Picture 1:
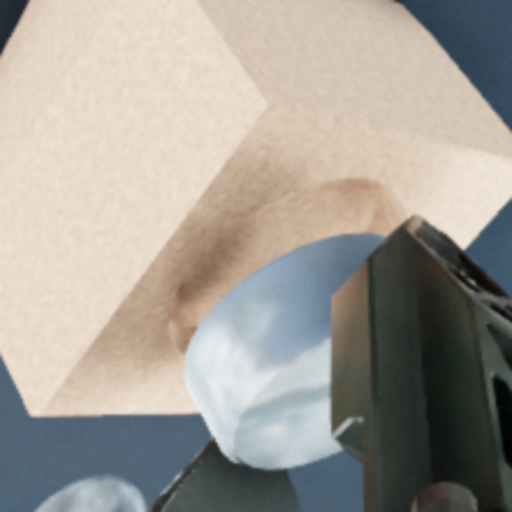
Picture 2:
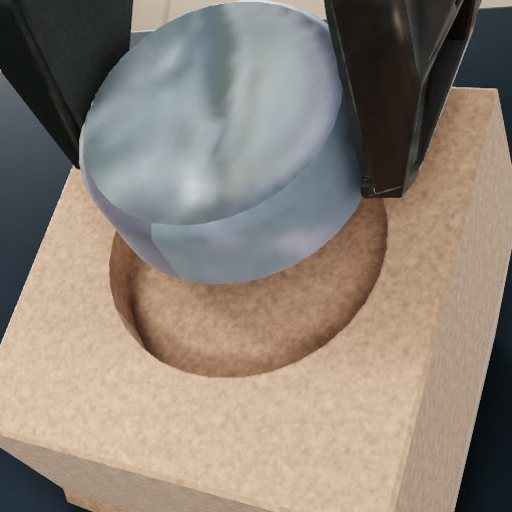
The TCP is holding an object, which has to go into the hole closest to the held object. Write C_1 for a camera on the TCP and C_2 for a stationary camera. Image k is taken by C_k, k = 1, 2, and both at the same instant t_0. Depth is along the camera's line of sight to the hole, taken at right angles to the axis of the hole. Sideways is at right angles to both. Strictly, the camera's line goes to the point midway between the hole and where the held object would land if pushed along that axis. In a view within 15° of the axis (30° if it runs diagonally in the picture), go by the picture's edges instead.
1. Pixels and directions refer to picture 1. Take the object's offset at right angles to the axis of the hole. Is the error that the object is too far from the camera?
No
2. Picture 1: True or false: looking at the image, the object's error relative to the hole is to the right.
False
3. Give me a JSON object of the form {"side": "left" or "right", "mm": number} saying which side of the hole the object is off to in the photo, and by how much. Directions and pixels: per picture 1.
{"side": "left", "mm": 2.5}
